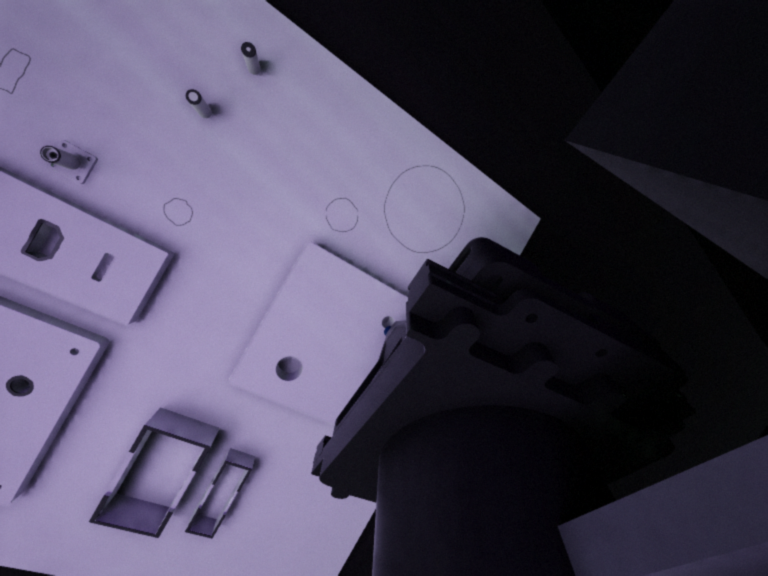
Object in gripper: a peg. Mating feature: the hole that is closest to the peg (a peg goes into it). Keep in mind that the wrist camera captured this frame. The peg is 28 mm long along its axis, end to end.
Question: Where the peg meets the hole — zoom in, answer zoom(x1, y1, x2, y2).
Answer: zoom(340, 280, 440, 380)
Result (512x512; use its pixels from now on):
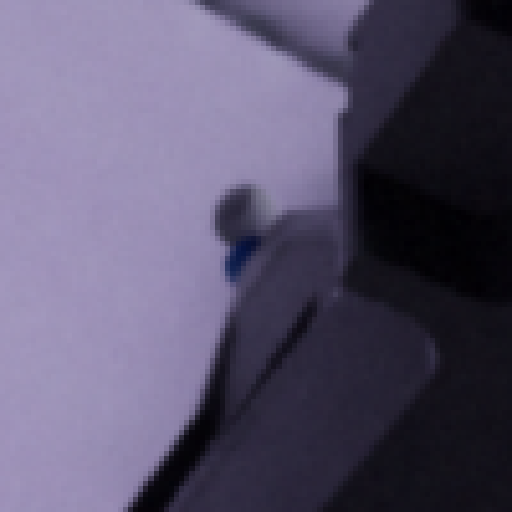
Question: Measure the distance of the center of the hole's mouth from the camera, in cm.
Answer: 21.5 cm
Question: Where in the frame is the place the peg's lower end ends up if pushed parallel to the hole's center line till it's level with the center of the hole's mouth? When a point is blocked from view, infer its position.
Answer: (246, 258)
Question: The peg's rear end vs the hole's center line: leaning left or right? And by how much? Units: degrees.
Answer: Can't tell exactly from this view: somewhere between 11° left and 48° right. I'd look again from closer, or from another side.
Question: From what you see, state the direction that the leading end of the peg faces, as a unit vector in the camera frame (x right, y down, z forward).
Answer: [-0.30, -0.07, 0.95]
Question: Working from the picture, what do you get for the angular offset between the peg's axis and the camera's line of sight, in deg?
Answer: 22
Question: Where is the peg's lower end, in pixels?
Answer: (251, 263)
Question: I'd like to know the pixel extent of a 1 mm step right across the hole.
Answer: 6.9
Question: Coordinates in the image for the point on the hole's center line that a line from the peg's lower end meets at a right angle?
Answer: (251, 222)
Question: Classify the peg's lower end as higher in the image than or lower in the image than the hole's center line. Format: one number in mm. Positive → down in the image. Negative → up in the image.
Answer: 6
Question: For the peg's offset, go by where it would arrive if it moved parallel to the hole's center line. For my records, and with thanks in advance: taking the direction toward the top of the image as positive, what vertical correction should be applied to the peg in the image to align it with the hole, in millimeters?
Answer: +6 mm
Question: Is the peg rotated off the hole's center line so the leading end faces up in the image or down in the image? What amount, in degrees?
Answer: Unclear from this view: somewhere between 7° up and 51° down. I'd look again from closer, or from another side.
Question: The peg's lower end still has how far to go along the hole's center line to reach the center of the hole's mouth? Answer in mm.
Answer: 2 mm
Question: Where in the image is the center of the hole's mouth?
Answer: (246, 218)
